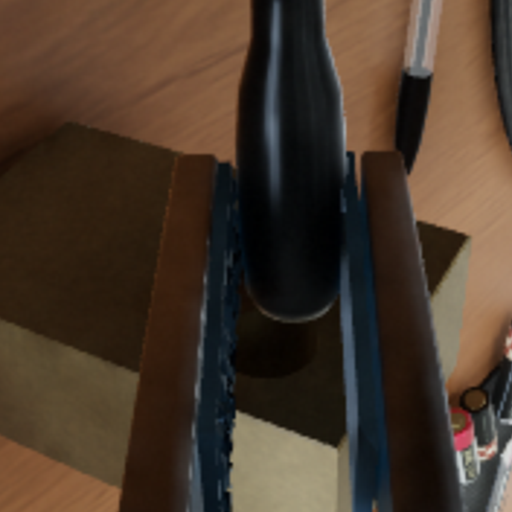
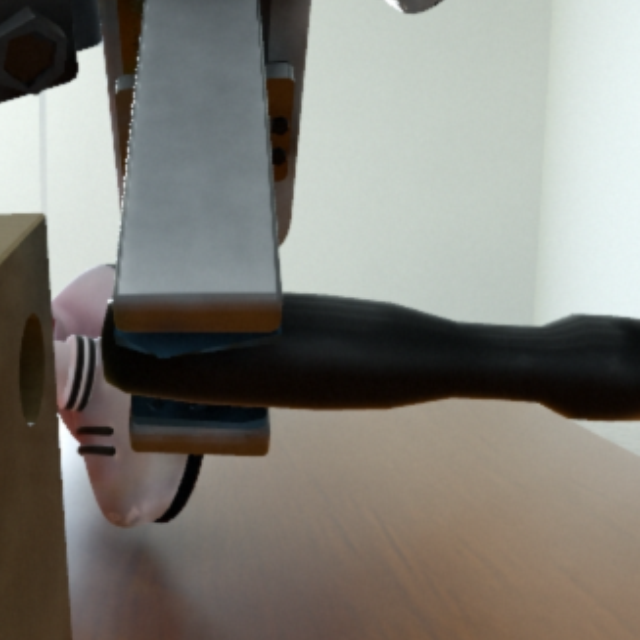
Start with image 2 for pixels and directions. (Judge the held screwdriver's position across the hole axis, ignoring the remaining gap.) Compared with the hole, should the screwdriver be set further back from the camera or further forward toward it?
Further back
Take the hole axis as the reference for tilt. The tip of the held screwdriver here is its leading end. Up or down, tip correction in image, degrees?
Down 2°
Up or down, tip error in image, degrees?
Up 2°
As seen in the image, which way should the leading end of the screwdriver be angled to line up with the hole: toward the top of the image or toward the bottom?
bottom
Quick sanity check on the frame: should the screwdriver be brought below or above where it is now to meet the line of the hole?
Below
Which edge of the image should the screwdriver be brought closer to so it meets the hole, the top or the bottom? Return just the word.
bottom
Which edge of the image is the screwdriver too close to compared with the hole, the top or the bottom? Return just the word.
top
